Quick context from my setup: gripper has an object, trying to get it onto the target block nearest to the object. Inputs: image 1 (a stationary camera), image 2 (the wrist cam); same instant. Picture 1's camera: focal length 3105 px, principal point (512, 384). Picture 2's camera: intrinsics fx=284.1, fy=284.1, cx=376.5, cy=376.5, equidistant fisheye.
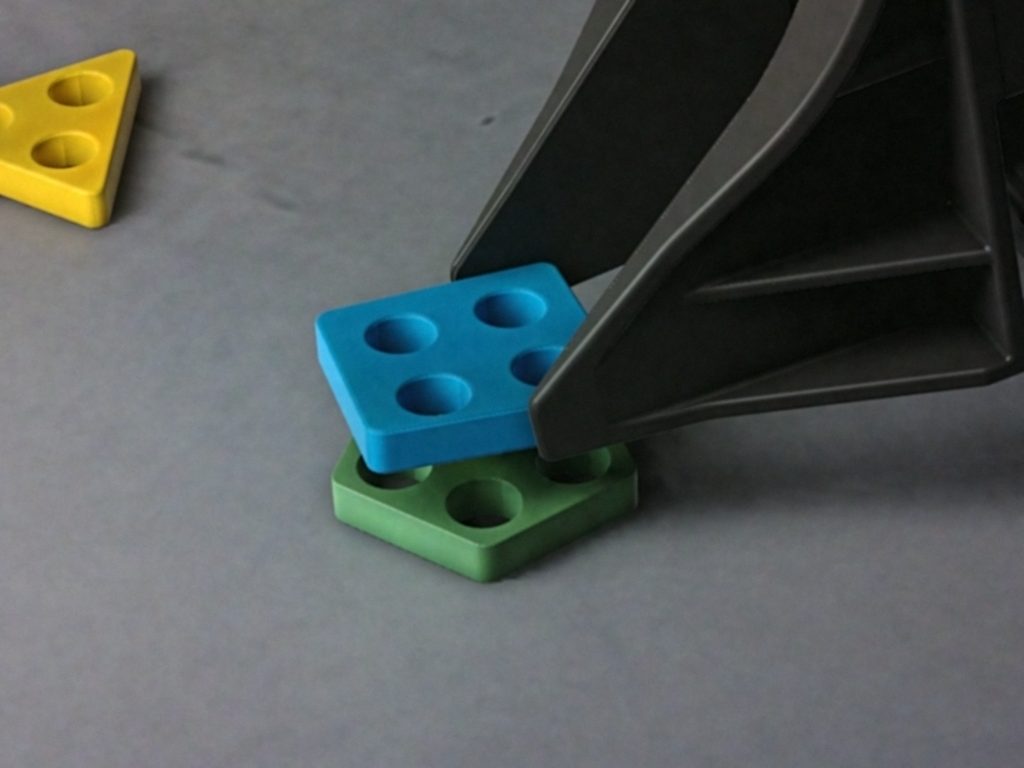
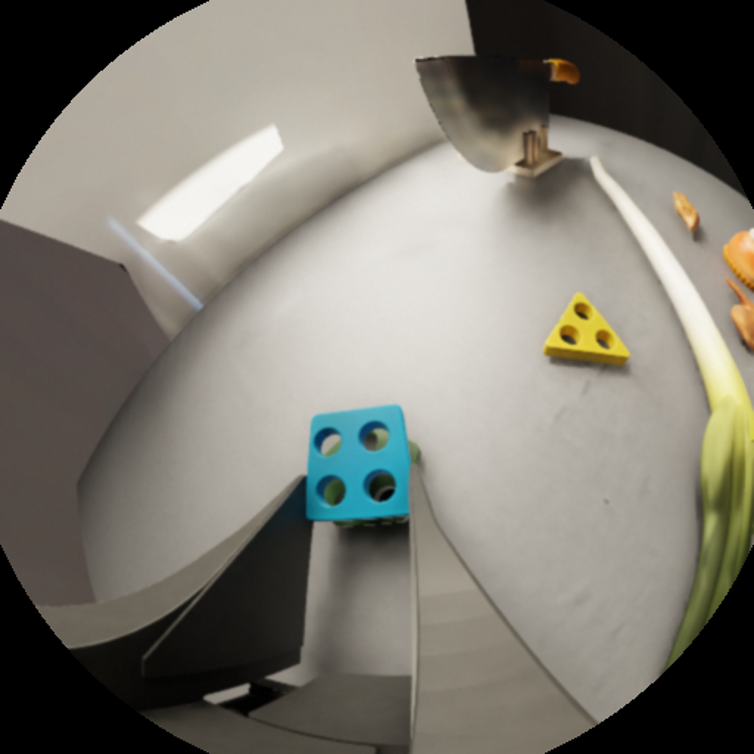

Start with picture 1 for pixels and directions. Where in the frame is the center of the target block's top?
(484, 444)
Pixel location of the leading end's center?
(469, 390)
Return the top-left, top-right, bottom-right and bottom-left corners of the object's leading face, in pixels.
(310, 352), (554, 299), (636, 429), (378, 488)
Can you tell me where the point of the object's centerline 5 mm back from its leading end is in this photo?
(468, 365)
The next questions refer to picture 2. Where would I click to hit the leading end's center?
(360, 465)
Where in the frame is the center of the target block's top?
(365, 474)
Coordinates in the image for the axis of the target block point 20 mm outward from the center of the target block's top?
(348, 465)
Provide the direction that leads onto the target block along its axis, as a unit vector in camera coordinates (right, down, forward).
[0.28, 0.48, 0.83]
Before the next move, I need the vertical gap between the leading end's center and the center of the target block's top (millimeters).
11.1
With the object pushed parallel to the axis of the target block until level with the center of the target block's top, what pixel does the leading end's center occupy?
(368, 470)
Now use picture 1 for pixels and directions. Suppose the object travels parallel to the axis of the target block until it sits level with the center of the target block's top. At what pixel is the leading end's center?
(472, 440)
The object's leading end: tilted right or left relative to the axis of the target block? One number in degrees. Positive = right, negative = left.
0
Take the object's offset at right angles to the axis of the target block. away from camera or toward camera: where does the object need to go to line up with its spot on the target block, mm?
toward camera, 1.2 mm
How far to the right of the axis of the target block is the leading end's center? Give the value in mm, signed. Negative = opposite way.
-2.0
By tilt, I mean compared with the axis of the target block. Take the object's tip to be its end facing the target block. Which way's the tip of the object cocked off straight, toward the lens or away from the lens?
Toward
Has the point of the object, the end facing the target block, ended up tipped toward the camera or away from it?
Toward the camera
